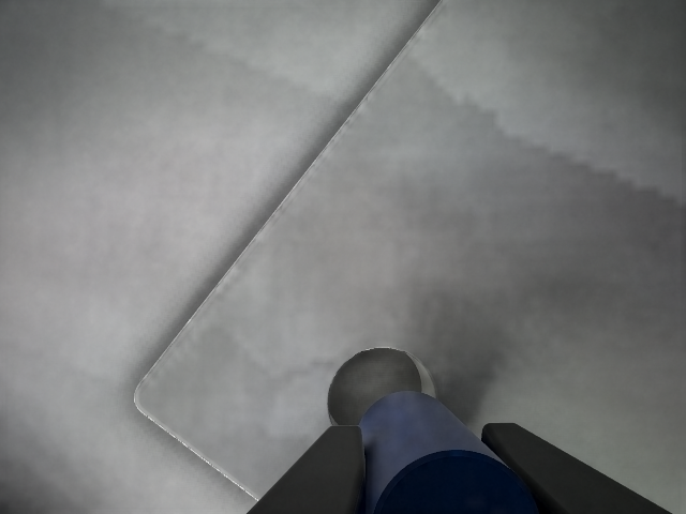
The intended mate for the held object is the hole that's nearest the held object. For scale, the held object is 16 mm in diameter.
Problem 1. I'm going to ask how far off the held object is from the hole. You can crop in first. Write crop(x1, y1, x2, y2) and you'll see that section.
crop(320, 234, 600, 514)
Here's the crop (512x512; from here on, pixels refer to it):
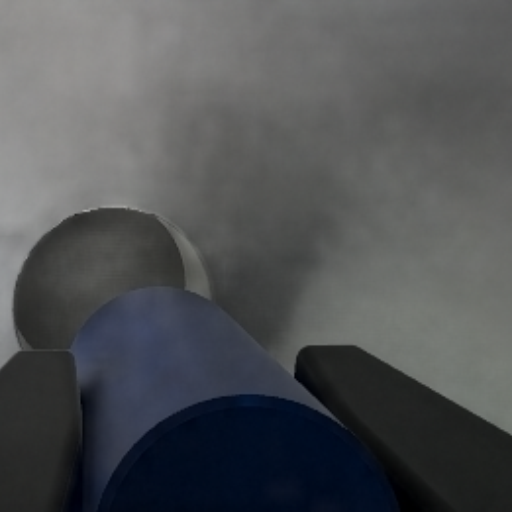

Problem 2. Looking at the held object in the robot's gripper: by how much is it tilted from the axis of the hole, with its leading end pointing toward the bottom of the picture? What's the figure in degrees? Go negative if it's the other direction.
2

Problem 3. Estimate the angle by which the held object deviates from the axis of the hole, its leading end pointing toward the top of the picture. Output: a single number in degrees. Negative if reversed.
-2

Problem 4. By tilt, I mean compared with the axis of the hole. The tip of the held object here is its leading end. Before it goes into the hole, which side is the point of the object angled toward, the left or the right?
It's angled toward the right.

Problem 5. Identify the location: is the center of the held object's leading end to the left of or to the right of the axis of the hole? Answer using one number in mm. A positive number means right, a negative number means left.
3.5

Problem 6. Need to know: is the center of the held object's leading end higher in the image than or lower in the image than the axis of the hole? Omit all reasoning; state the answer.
lower

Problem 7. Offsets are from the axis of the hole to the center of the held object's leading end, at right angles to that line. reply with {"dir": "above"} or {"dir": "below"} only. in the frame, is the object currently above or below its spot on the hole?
{"dir": "below"}
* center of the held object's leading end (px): (159, 383)
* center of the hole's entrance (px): (113, 307)
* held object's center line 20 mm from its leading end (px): (186, 434)
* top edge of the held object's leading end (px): (159, 285)
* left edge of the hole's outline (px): (13, 308)
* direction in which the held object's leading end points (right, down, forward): [-0.01, 0.05, 1.00]

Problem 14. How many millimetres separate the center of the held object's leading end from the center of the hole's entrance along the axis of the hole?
Unclear from nearly end-on: about 0 to 10 mm. A side view would settle it.
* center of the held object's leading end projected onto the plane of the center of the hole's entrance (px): (155, 376)
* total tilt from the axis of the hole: 4 deg
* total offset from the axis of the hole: 6.9 mm
